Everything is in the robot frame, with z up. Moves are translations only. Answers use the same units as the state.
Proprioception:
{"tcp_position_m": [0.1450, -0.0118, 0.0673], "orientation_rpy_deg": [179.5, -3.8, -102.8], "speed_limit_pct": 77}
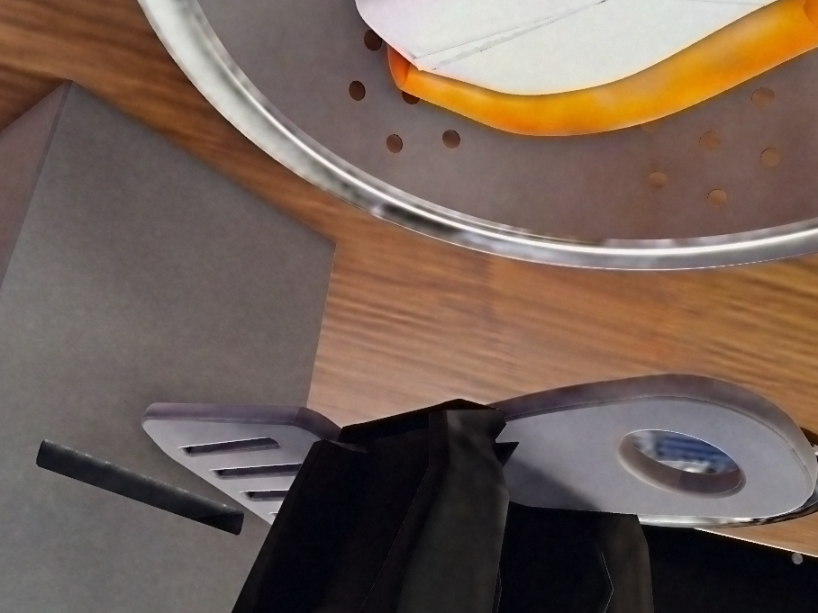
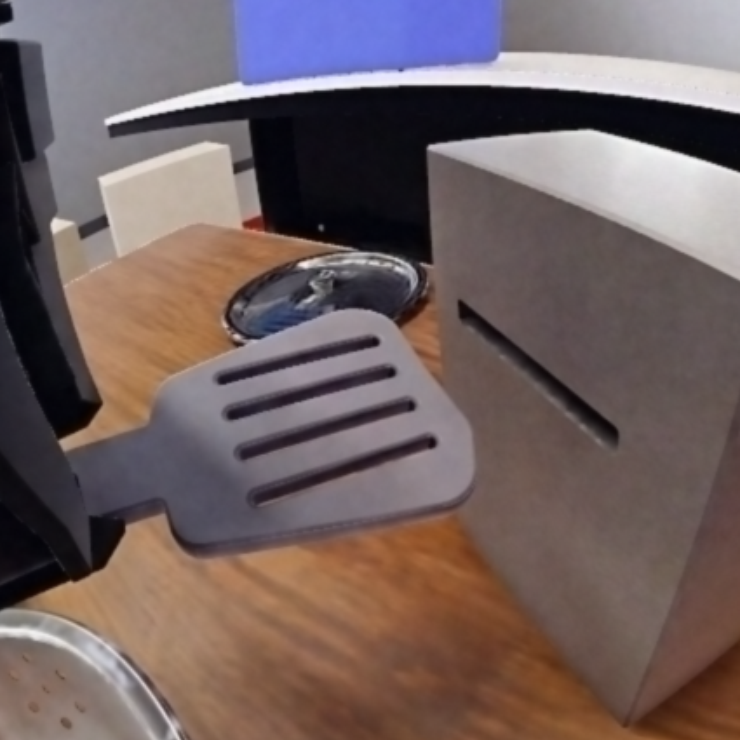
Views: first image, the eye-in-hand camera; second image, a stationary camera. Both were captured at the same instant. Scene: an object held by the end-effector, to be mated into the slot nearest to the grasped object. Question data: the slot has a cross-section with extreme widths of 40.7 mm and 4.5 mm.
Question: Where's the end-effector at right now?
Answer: [0.1450, -0.0118, 0.0673]
